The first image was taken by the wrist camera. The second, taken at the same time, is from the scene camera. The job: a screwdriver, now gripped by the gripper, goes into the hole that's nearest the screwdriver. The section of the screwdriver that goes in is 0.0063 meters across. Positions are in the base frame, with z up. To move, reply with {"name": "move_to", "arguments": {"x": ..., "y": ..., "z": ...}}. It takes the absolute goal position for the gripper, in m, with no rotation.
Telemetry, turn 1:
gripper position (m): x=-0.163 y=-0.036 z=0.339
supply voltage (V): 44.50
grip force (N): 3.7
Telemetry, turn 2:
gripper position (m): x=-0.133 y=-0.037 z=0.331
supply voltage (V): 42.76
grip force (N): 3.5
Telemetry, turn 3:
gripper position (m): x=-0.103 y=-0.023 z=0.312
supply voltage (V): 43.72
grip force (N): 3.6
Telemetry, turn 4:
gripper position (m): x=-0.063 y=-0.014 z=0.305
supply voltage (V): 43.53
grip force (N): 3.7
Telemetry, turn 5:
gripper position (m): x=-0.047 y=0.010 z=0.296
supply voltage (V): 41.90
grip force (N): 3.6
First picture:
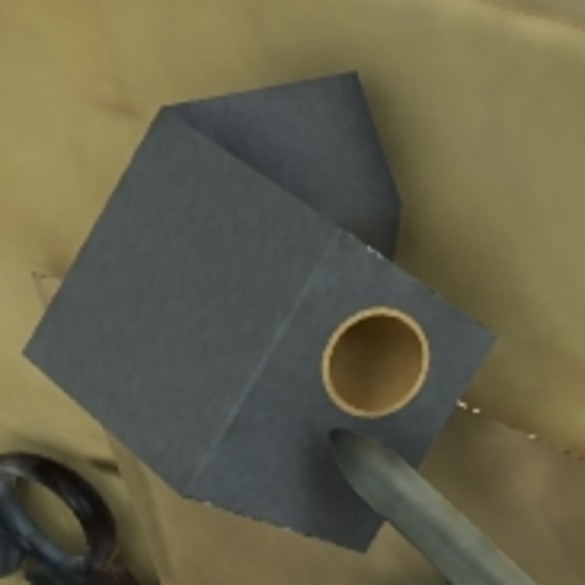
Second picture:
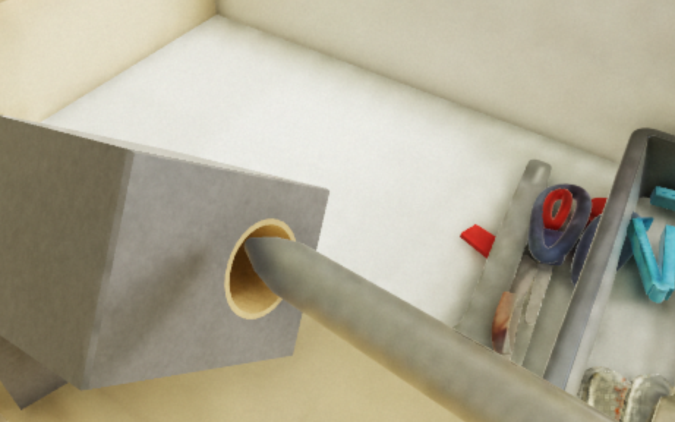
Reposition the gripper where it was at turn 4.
{"name": "move_to", "arguments": {"x": -0.063, "y": -0.014, "z": 0.305}}
